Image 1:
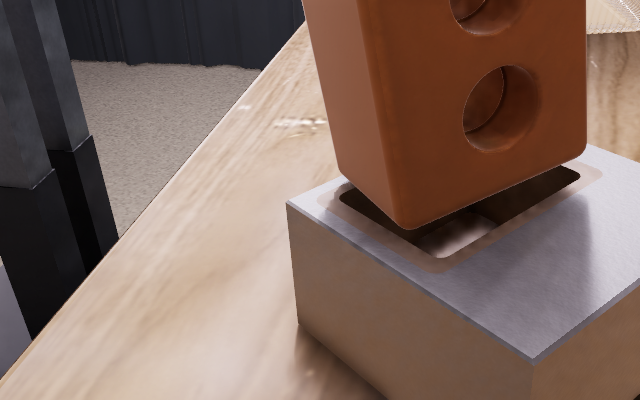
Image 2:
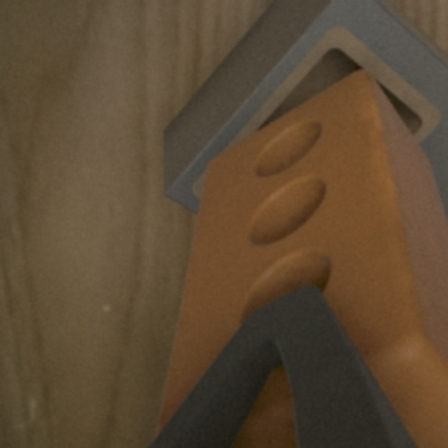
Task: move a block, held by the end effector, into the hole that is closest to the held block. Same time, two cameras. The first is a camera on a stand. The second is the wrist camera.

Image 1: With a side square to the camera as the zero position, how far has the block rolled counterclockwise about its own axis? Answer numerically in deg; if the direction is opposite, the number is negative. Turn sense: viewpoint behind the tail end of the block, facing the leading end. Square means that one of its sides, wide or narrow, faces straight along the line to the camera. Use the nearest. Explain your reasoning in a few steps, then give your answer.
Across its leading end, its midline runs from x=371, y=204 to x=540, y=132
Square to the camera, that would run from x=360, y=179 to x=563, y=154
So it's rolled about 30° counterclockwise
Final answer: 30
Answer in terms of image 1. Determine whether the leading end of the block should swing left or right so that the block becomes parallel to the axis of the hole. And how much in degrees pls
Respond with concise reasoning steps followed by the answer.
Leading end at x=458, y=167
30 mm back along its center line: x=446, y=61
If it were straight, that would be at x=464, y=59
The difference has a component of 17.1 px left
At about 4.21 px/mm, that's 17.1 / 4.21 = 4.1 mm
Its tail end leans asin(4.1 / 30) = 8° that way, so its leading end points right
Final answer: 8° left
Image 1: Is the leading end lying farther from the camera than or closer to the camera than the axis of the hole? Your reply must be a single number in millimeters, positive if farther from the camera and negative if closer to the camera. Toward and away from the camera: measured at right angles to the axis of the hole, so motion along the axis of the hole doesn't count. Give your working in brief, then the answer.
Image 1: leading end at x=458, y=167, hole at x=460, y=186
Image 2: leading end at x=319, y=160, hole at x=318, y=153
Let g be the gap along the axis, d the offset away from image 1's camera, and s the offset to the right in image 1
s ≈ -0.6 mm
In image 1 it looks 5.0 mm out along the axis: 0.86 g + 0.52 d = 5.0
In image 2 it looks 2.2 mm out along the axis: 0.49 g - 0.83 d + 0.27 s = 2.2
Solving: g = 5.6 mm, d = 0.4 mm
Final answer: 0.4
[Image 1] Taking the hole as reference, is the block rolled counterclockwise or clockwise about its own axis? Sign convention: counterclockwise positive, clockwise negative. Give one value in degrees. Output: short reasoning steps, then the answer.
Across its leading end, its midline runs from x=371, y=204 to x=540, y=132
Matched to the hole, that would run from x=386, y=214 to x=523, y=125
So it's rolled about 14° clockwise
Final answer: -14
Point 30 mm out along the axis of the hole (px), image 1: x=465, y=81
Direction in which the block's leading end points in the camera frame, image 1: [0.20, 0.83, 0.52]
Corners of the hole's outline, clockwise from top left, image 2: x=333, y=43, x=426, y=122, x=306, y=246, x=208, y=185
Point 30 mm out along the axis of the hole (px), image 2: x=337, y=205
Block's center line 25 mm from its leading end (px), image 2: x=322, y=207
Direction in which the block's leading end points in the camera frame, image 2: [-0.11, -0.57, 0.81]
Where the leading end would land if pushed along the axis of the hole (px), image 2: x=316, y=151
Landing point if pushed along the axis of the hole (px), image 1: x=458, y=185
